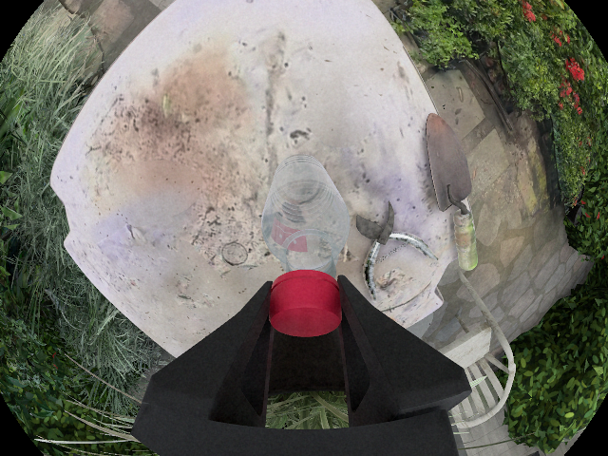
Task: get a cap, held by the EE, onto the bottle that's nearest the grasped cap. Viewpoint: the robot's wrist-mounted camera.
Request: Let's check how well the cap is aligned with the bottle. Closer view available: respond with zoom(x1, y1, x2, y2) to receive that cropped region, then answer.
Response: zoom(250, 230, 360, 340)
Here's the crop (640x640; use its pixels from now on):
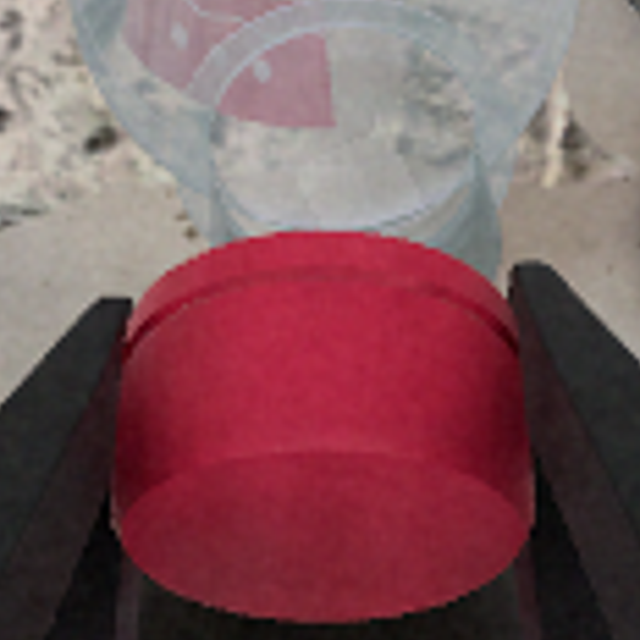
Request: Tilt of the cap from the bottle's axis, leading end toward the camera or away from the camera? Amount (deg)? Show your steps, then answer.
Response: Leading end at (322, 350)
10 mm back along its center line: (322, 457)
If it were straight, that would be at (329, 436)
The difference has a component of 23.6 px away from the camera
At about 9.14 px/mm, that's 23.6 / 9.14 = 2.6 mm
Its rear end leans asin(2.6 / 10) = 15° that way, so its leading end points toward the camera
=> 15° toward
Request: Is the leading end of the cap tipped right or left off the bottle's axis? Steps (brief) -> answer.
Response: Leading end at (322, 350)
10 mm back along its center line: (322, 457)
If it were straight, that would be at (329, 436)
The difference has a component of 8.8 px left
At about 13.19 px/mm, that's 8.8 / 13.19 = 0.7 mm
Its rear end leans asin(0.7 / 10) = 4° that way, so its leading end points right
=> right
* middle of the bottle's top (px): (356, 257)
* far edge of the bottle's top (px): (365, 367)
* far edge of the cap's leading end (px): (337, 447)
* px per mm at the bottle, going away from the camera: 9.3
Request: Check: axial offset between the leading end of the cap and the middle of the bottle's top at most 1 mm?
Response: no
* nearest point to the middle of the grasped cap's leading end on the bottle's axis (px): (364, 324)
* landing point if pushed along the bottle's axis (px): (318, 283)
